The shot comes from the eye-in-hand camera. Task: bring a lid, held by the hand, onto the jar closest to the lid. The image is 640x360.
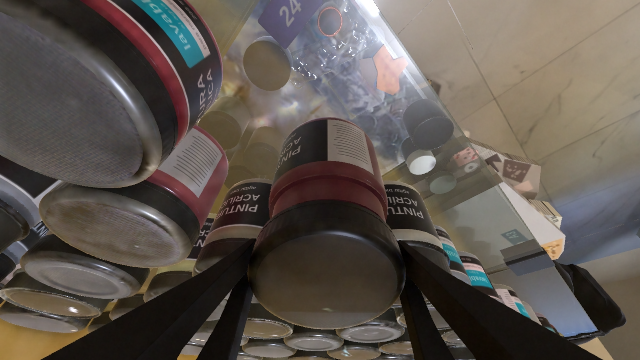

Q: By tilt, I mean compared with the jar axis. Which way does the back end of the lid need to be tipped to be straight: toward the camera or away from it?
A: The back end needs to be tipped away from the camera.
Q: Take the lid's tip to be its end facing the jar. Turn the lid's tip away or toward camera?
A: toward
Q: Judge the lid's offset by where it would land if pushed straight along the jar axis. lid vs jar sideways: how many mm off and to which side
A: 1.0 mm, left
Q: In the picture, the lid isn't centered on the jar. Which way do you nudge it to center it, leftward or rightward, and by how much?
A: Rightward, 1.0 mm
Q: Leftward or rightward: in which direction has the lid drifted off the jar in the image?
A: Leftward
